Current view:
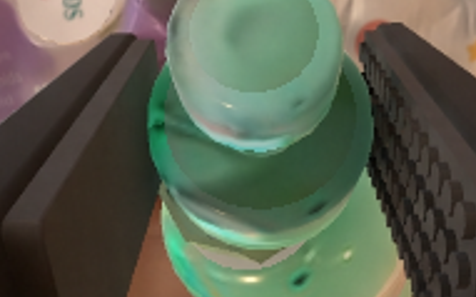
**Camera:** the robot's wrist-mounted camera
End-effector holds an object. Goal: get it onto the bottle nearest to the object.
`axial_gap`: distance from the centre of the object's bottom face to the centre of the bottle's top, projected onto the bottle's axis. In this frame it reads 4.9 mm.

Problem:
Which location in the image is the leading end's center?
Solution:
x=263, y=153

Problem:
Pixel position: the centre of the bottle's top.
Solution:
x=229, y=176

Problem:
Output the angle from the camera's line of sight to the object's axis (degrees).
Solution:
17.7

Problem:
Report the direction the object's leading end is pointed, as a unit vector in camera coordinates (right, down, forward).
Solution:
[-0.01, 0.16, 0.99]

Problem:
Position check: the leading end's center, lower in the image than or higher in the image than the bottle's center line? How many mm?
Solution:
2.2 mm higher

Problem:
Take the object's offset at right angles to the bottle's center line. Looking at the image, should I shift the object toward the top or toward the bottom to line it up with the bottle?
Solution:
Shift it toward the bottom of the image.

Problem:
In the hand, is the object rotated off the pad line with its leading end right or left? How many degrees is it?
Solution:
0.1° right
